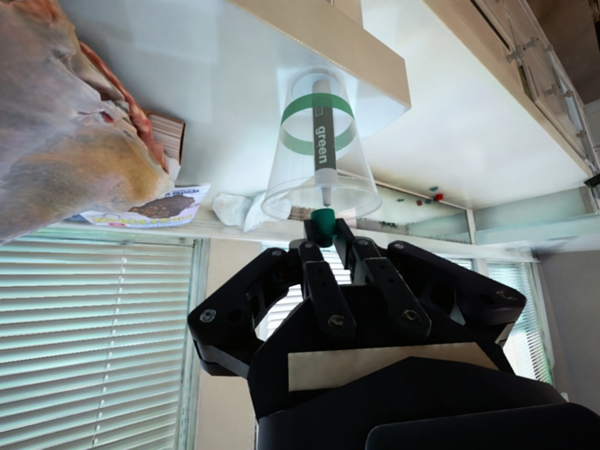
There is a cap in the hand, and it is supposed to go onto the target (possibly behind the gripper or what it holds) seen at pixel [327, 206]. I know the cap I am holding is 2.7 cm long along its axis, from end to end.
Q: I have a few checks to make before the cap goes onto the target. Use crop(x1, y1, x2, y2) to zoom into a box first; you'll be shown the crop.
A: crop(270, 160, 370, 260)
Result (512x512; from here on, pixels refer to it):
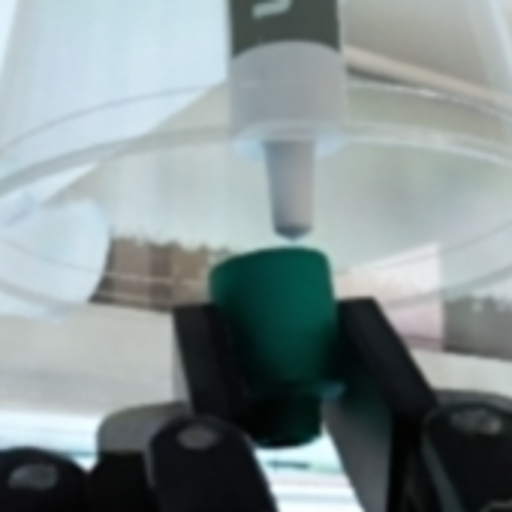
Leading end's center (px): (267, 265)
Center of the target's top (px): (293, 239)
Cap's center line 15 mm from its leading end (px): (277, 361)
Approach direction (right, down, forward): [-0.02, -0.97, 0.23]
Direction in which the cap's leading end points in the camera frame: [-0.07, -0.95, 0.30]
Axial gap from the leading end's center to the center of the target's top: 3.1 mm
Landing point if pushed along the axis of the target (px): (266, 245)
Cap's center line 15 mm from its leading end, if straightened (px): (271, 364)
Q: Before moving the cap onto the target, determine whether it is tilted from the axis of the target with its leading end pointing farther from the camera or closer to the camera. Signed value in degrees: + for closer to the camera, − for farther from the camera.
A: -4
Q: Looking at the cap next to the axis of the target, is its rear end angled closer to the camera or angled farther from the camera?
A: Closer
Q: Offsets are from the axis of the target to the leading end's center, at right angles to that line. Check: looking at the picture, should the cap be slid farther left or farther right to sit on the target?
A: Farther right
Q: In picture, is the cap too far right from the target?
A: No
